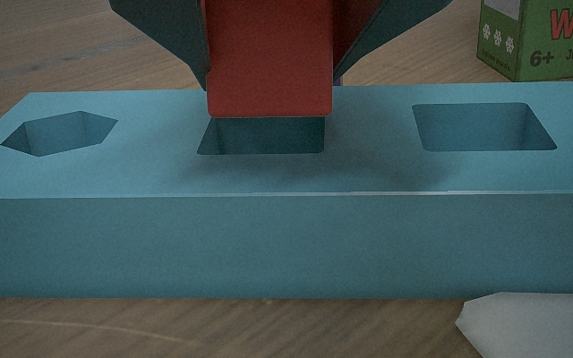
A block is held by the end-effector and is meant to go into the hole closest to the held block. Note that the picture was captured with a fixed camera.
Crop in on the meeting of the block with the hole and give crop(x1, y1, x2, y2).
crop(120, 0, 380, 260)
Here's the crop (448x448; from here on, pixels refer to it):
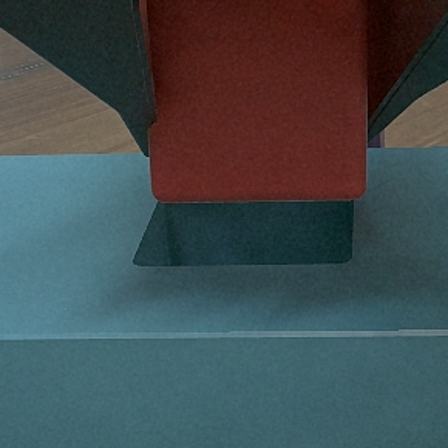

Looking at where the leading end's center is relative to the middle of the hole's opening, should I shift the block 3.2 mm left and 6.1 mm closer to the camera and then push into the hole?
Not yet. Swing the block's top 8° closer to the camera, pivoting on its leading end. Turn it 2° clockwise, as seen from its top. Then make that move, and guide it straight in.

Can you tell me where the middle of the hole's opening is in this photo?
(250, 221)

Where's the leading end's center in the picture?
(263, 180)

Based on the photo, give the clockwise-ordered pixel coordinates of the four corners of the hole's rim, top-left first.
(164, 185), (354, 182), (351, 263), (129, 266)

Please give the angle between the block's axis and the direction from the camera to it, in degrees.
77°

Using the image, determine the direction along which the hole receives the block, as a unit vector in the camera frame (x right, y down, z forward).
[0.04, 0.89, 0.46]

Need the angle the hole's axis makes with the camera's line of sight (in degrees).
67°

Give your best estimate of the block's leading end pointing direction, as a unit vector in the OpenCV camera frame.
[0.02, 0.95, 0.32]

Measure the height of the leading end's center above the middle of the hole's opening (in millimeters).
6.4 mm

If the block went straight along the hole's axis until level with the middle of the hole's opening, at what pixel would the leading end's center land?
(265, 209)

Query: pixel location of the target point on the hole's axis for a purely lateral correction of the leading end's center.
(248, 192)

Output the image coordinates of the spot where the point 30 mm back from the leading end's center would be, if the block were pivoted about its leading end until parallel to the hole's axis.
(255, 36)

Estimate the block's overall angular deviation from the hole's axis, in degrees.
8°
